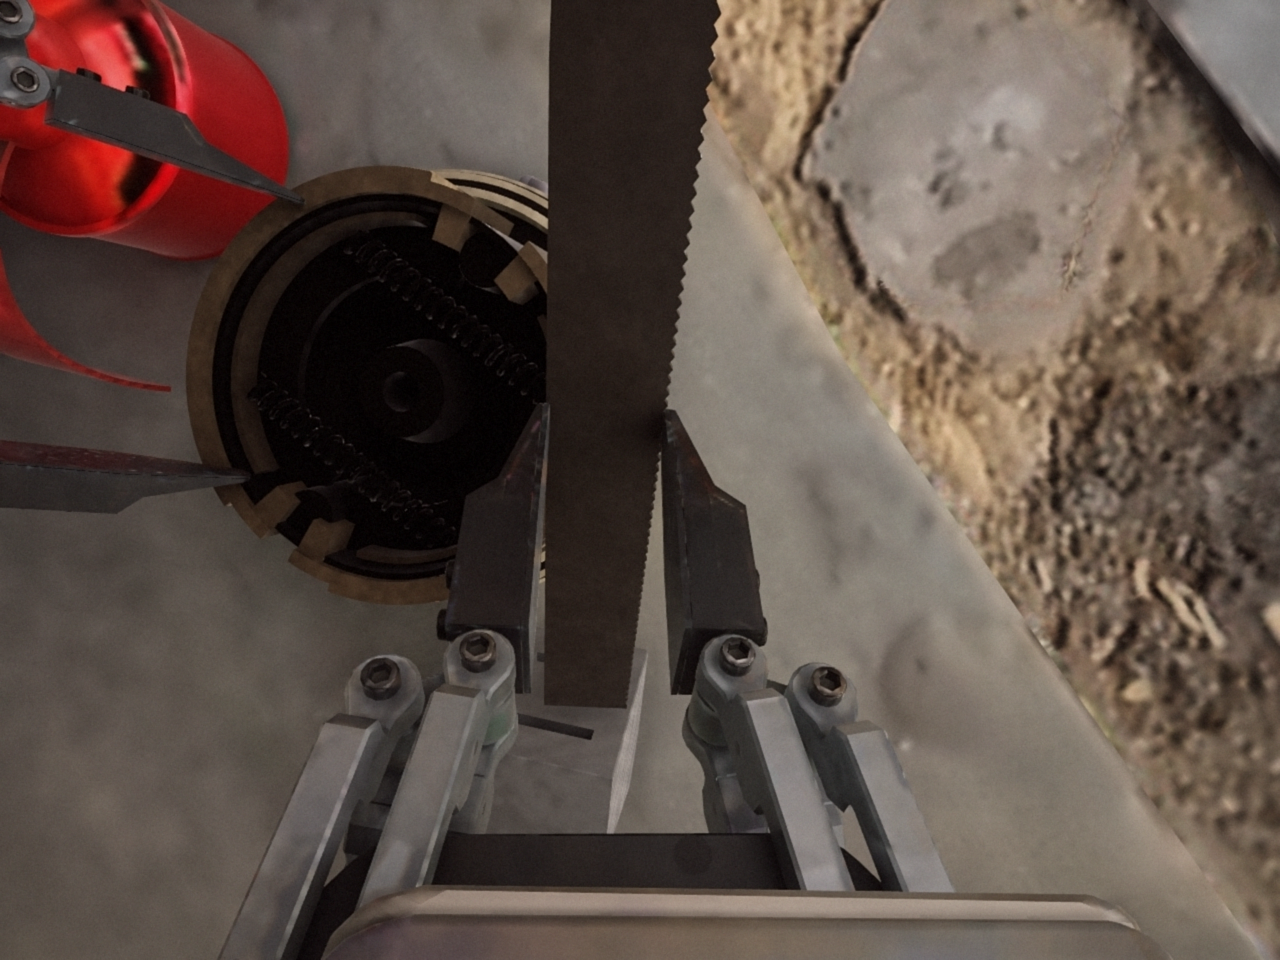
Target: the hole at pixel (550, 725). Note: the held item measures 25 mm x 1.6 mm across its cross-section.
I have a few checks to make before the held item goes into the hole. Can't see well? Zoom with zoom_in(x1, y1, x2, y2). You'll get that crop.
zoom_in(380, 330, 820, 770)
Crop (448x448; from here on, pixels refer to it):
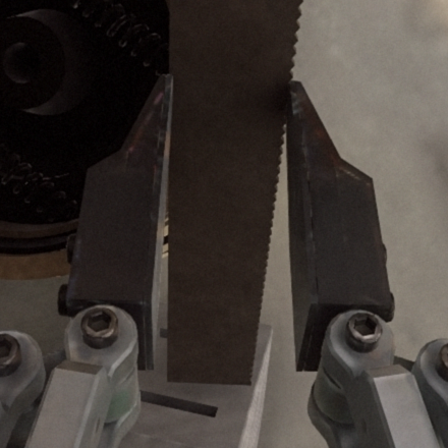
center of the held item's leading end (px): (209, 381)
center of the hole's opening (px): (173, 402)
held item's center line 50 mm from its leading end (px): (216, 276)
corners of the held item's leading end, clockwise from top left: (167, 377), (251, 380), (251, 385), (166, 382)
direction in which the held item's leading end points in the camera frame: [-0.09, 0.73, 0.68]
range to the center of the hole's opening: 26.6 cm
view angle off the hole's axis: 40 degrees
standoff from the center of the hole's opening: 13.3 mm
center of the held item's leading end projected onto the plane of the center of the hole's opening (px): (207, 411)
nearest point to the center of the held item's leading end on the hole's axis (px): (174, 372)

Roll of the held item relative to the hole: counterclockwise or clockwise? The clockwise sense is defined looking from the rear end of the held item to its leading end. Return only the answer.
counterclockwise

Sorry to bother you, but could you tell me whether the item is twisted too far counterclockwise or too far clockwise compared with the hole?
Counterclockwise

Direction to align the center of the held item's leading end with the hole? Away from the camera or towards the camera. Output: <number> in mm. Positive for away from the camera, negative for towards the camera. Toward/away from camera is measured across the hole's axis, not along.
+2.9

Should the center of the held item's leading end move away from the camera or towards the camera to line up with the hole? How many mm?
away, 2.9 mm

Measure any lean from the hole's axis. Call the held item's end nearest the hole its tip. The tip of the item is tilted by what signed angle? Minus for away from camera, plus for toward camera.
-10°

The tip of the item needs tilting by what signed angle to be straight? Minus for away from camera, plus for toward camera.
+10°

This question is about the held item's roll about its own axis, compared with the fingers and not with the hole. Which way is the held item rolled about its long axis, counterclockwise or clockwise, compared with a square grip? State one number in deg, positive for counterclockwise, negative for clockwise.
-1
